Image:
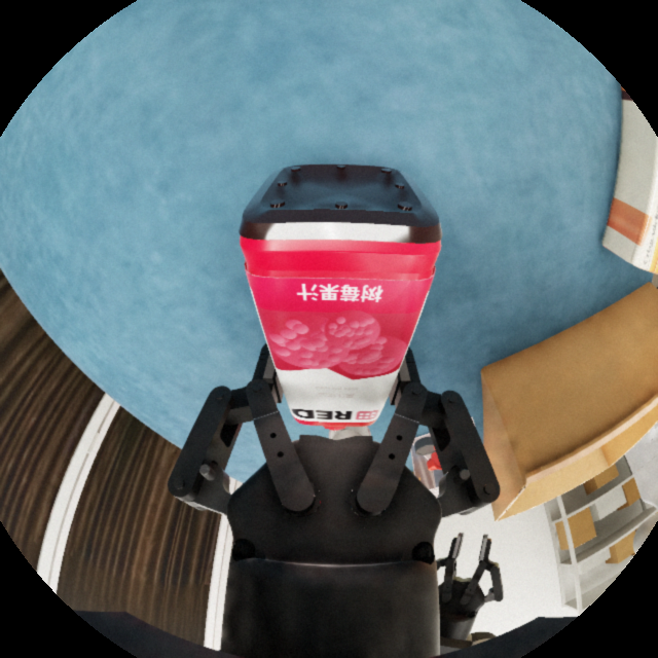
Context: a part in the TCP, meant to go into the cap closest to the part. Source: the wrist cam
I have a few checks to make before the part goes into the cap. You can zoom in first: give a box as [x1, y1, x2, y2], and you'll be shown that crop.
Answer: [240, 260, 430, 450]
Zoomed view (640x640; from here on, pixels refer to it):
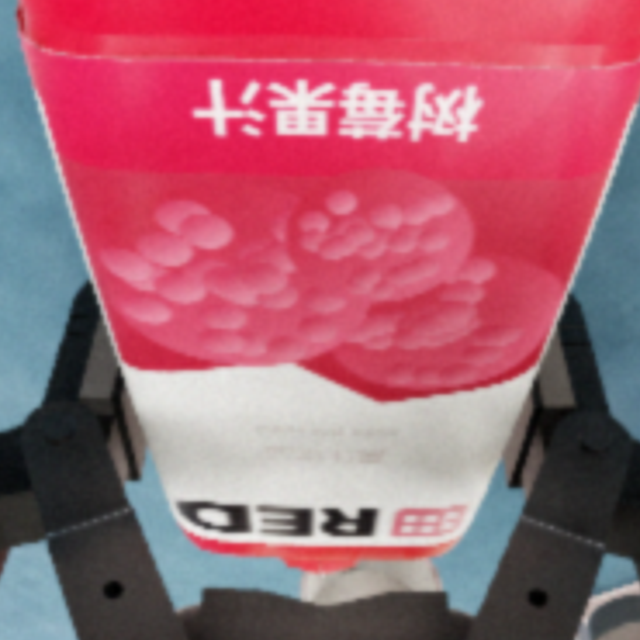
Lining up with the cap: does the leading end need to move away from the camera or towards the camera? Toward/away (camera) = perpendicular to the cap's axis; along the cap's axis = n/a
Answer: Towards
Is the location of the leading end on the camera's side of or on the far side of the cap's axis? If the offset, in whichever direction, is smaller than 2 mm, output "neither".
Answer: Far side
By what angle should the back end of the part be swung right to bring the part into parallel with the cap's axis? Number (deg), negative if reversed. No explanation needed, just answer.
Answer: -1
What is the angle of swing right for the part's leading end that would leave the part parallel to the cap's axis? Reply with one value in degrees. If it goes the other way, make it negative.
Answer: 1
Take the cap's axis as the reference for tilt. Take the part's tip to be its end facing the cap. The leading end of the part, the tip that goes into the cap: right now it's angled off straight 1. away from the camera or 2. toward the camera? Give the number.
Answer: 1
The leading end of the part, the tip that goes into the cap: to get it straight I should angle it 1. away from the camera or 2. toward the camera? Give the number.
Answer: 2
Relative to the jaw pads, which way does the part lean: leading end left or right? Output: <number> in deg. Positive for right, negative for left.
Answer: 0
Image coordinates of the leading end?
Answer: (321, 513)
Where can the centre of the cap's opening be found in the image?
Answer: (371, 590)
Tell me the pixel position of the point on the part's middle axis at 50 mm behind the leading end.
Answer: (324, 426)
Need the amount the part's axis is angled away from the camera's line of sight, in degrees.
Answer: 21 deg
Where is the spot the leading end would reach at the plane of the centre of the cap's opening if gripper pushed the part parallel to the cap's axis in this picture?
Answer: (320, 551)
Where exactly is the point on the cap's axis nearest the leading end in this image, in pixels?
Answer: (376, 554)
